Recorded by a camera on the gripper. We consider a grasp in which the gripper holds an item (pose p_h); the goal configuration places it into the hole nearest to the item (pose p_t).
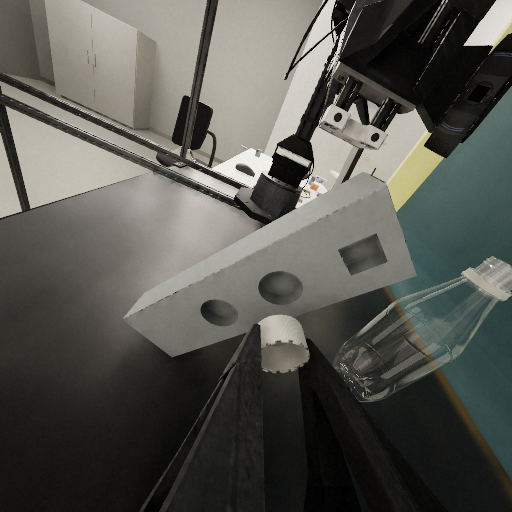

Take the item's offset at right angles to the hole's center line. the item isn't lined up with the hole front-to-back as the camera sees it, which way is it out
back, away from the camera
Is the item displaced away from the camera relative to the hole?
Yes
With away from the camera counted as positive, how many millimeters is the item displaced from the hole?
11.0 mm
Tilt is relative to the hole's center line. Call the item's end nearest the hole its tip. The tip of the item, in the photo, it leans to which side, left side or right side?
left
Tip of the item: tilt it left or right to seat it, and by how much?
Right by 9°
